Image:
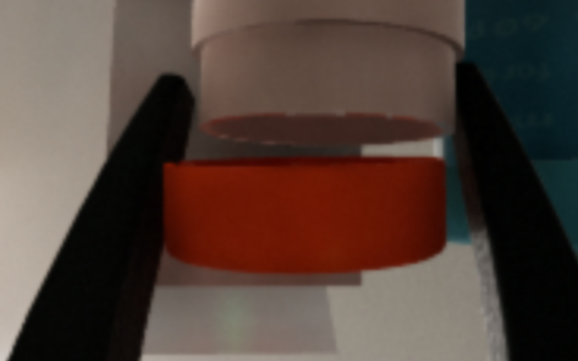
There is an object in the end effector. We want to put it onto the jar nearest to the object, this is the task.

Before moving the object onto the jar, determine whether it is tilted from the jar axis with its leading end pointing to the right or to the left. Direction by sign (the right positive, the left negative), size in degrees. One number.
-2
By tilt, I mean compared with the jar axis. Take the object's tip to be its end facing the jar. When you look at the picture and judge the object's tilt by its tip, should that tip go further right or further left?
The tip should go further right.
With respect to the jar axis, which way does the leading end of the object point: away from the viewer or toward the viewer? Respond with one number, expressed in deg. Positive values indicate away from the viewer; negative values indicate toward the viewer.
-7
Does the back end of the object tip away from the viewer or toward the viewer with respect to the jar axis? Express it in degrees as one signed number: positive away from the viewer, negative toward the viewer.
7
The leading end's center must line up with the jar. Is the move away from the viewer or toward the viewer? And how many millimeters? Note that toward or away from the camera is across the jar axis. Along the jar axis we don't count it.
Unclear from this view: somewhere between 8.0 mm toward and 13.0 mm away. A closer look or another angle would help.
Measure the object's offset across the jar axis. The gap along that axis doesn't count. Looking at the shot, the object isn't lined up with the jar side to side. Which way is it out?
Left
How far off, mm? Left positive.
4.4 mm
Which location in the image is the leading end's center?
x=302, y=160
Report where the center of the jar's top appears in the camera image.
x=325, y=132
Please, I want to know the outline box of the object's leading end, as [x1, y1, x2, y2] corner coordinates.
[163, 155, 444, 166]
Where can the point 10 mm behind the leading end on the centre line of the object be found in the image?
x=303, y=210
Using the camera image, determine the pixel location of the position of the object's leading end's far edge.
x=304, y=156
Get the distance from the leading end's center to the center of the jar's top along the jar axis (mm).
5.8
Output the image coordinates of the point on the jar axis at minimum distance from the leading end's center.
x=324, y=160
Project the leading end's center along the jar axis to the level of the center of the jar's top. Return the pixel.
x=303, y=131
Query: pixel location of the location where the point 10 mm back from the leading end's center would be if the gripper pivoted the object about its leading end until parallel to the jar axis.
x=302, y=210
